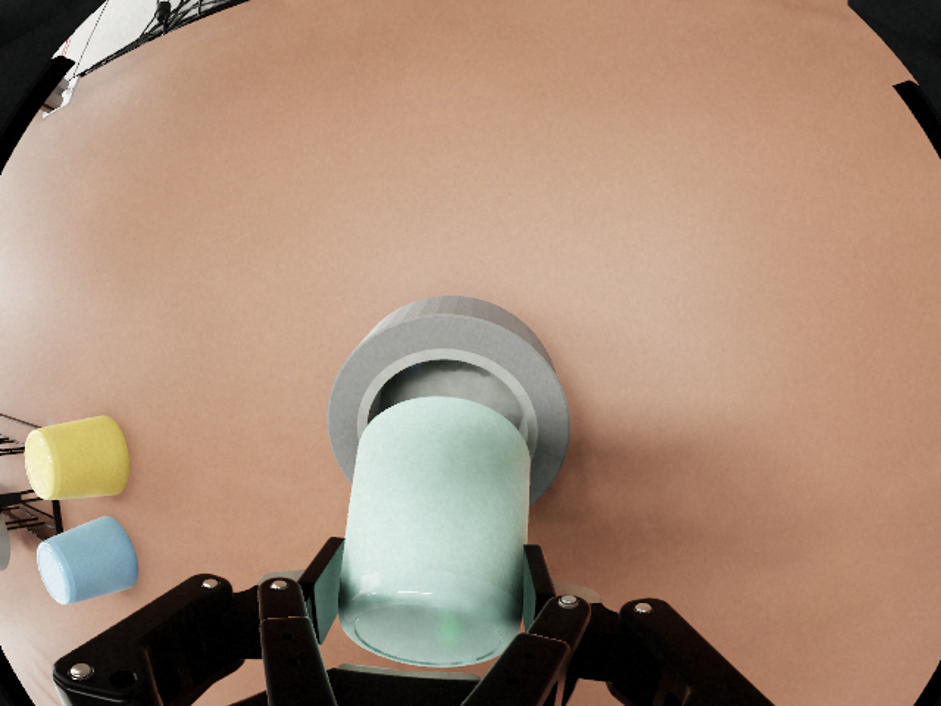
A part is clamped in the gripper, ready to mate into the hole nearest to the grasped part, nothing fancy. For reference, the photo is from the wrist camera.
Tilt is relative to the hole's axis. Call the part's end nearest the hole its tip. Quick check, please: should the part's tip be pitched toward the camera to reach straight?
No

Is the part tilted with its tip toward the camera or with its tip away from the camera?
It's tilted 13° with its tip toward the camera.

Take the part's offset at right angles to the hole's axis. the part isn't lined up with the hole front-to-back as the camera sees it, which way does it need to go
forward, toward the camera

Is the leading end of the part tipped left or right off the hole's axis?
Left

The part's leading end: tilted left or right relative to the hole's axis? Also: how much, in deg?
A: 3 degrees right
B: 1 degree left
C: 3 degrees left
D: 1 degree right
C

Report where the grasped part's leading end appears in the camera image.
(443, 465)

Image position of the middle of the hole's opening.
(446, 436)

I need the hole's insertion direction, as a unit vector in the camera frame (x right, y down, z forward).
[0.03, -0.30, 0.95]

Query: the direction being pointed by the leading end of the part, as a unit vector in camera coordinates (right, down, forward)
[0.02, -0.51, 0.86]

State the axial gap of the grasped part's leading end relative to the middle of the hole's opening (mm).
19.3 mm

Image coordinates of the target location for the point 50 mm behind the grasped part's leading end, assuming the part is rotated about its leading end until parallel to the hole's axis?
(431, 541)

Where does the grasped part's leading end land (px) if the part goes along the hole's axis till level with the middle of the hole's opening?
(446, 443)
